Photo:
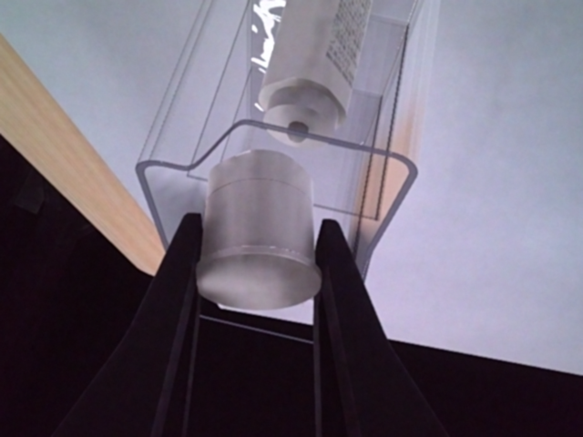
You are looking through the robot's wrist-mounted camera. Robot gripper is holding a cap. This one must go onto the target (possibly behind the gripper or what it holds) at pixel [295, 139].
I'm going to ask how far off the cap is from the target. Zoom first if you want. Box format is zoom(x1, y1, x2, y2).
zoom(120, 60, 410, 350)
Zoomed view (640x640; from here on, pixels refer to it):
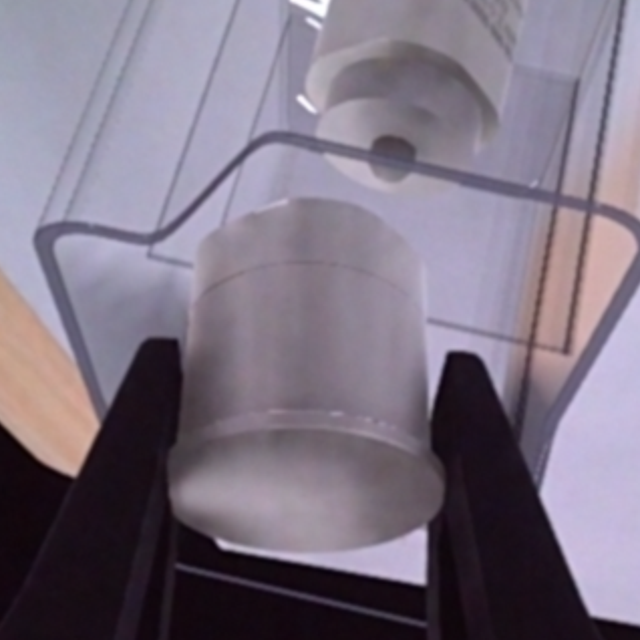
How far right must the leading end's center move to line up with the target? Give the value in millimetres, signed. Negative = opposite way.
5
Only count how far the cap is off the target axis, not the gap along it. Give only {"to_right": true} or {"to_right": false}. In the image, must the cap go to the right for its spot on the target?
{"to_right": true}
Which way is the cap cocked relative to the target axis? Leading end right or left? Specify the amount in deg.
left, 11.3 degrees
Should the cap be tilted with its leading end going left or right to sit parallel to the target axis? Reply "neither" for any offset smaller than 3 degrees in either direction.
right
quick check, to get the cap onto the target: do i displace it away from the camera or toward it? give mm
away from the camera, 8 mm
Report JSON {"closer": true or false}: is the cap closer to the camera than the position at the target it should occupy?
{"closer": true}
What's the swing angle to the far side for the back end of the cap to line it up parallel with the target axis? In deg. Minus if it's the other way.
9.2
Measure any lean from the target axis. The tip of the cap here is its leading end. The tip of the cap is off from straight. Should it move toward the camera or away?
toward
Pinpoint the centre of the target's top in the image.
(386, 176)
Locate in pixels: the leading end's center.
(310, 271)
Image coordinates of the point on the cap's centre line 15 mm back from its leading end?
(306, 394)
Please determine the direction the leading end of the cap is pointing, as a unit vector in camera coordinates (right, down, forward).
[0.00, -0.84, 0.54]
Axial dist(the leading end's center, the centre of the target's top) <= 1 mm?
no
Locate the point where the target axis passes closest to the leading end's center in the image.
(350, 316)
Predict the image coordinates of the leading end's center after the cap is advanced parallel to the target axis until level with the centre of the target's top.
(351, 125)
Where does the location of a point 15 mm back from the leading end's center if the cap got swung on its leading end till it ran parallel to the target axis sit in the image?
(274, 399)
